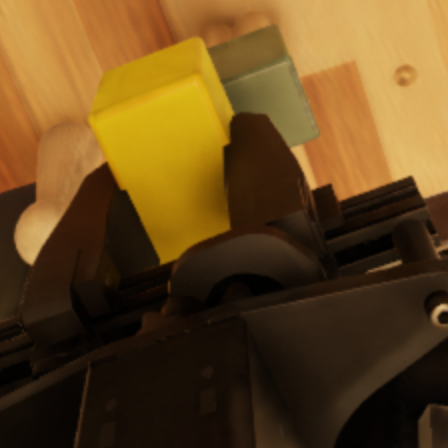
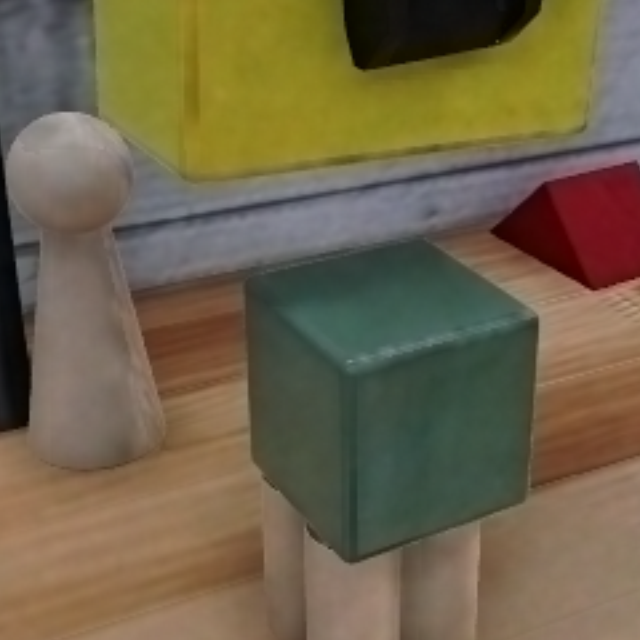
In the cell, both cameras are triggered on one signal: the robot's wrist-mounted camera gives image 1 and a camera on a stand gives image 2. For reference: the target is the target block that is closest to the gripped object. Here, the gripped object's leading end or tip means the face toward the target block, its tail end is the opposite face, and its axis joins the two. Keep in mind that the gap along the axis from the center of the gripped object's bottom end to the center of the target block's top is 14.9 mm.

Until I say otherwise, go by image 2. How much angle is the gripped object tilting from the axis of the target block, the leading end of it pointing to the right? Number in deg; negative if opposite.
-2
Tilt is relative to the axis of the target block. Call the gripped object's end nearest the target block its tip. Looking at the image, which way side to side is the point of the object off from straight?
Left
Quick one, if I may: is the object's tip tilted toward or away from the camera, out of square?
Toward
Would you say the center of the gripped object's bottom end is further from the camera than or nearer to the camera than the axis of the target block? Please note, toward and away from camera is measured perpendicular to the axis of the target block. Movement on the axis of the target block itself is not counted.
further
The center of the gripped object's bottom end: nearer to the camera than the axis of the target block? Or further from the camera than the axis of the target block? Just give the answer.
further
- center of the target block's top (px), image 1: (260, 115)
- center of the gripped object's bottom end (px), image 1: (193, 149)
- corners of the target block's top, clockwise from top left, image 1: (196, 90), (291, 56), (322, 139), (230, 172)
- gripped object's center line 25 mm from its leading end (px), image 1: (192, 198)
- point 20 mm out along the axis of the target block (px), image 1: (268, 151)
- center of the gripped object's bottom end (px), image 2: (351, 130)
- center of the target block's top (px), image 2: (388, 291)
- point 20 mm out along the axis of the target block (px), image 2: (389, 142)
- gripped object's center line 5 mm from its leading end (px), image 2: (353, 94)
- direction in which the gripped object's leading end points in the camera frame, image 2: [-0.08, 0.91, 0.41]
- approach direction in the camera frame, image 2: [-0.04, 0.89, 0.45]
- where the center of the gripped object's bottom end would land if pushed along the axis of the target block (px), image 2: (352, 232)
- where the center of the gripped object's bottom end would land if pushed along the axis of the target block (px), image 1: (192, 122)
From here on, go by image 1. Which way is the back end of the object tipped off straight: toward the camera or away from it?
The back end is tipped toward the camera.
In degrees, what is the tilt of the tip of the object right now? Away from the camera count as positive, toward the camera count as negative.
+3°
